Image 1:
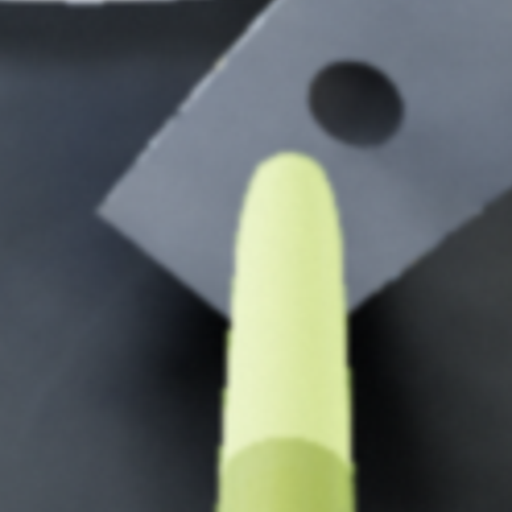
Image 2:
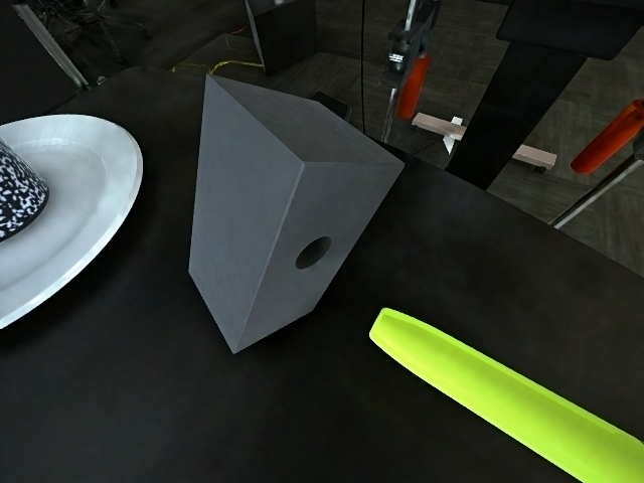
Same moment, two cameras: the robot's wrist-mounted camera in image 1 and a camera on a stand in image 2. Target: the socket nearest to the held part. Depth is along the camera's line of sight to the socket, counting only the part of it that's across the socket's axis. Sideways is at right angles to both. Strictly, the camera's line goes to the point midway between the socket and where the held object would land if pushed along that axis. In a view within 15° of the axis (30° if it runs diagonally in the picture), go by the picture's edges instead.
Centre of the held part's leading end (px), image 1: [290, 180]
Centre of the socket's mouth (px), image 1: [355, 104]
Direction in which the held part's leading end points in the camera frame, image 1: [0.02, -0.76, 0.65]
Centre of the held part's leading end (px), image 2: [375, 321]
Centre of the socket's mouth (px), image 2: [313, 253]
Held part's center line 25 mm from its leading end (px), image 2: [476, 381]
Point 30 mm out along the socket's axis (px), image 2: [379, 328]
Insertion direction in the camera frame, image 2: [-0.61, -0.67, 0.42]
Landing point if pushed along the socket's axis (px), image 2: [311, 247]
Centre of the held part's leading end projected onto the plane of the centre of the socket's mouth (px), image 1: [355, 78]
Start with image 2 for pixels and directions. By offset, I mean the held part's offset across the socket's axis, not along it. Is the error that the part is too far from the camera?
No
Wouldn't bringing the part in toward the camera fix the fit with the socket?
No
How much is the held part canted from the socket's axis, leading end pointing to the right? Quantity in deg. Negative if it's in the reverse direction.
-19
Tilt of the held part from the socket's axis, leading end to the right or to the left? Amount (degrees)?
19 deg left
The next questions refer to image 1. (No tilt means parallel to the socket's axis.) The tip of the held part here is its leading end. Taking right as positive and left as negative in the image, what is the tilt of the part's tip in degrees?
-17°
